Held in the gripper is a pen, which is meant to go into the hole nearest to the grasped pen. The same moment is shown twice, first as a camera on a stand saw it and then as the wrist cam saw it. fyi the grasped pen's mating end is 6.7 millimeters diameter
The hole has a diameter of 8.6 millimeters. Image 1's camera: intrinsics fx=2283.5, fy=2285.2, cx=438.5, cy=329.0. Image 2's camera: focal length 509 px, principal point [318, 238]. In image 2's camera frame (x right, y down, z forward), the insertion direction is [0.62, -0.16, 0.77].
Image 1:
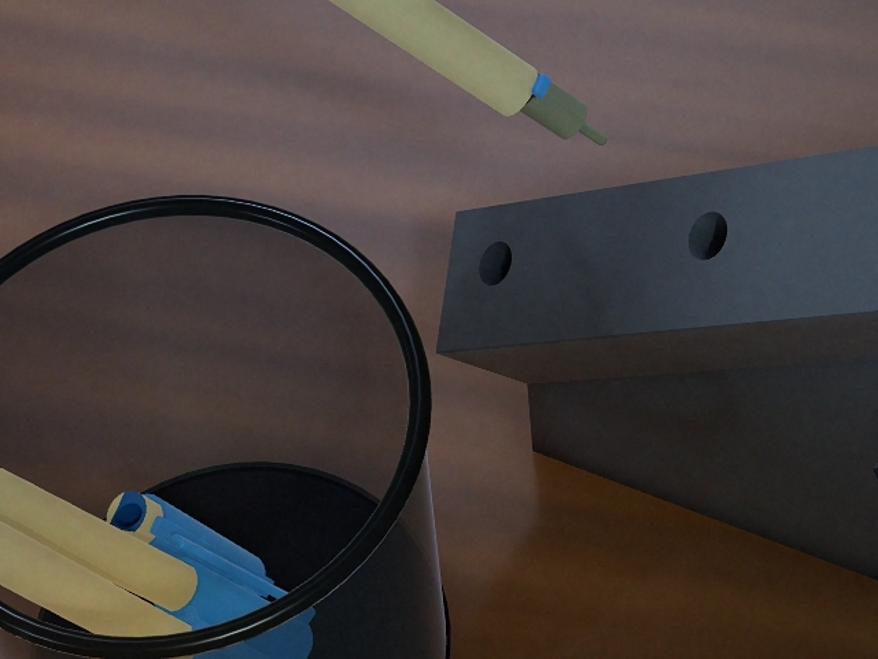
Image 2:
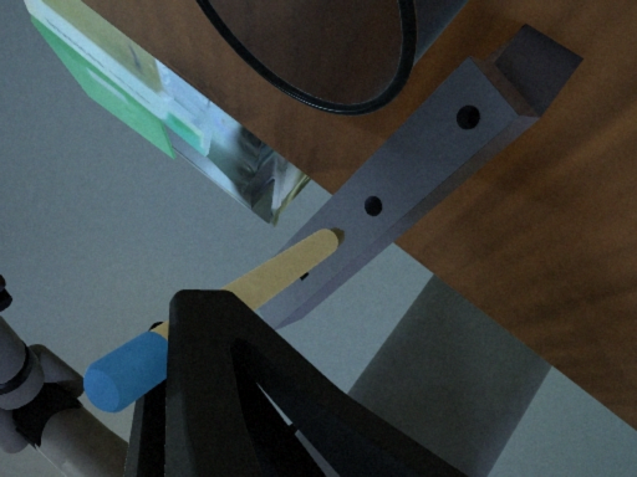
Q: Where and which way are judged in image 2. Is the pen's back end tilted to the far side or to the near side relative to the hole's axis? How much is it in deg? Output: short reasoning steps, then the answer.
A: Leading end at [342, 232]
50 mm back along its center line: [280, 274]
If it were straight, that would be at [244, 256]
The difference has a component of 26.5 px to the near side
At about 2.41 px/mm, that's 26.5 / 2.41 = 11.0 mm
Its back end leans asin(11.0 / 50) = 13° that way, so its leading end points to the far side
So: 13° to the near side

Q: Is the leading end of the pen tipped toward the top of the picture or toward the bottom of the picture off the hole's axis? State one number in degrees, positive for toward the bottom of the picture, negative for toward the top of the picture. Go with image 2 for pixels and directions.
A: -8

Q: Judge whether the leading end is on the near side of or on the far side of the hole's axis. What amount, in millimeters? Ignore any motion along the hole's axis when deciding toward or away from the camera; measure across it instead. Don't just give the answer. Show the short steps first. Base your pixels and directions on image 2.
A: Image 2: leading end at [342, 232], hole at [373, 206]
Image 1: leading end at [605, 142], hole at [707, 236]
Let g be the gap along the axis, d the offset away from image 2's camera, and s the offset downward in image 2
s ≈ 7.3 mm
In image 2 it looks 12.7 mm out along the axis: 0.54 g + 0.84 d - 0.03 s = 12.7
In image 1 it looks 21.3 mm out along the axis: 0.7 g - 0.71 d - 0.04 s = 21.3
Solving: g = 28.1 mm, d = -2.7 mm
So: 2.7 mm to the near side
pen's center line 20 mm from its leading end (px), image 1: [514, 81]
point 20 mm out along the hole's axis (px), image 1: [629, 202]
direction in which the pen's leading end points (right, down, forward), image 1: [0.76, 0.45, 0.47]
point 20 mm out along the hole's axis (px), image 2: [345, 211]
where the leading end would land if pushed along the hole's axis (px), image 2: [382, 222]
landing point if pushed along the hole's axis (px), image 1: [716, 192]
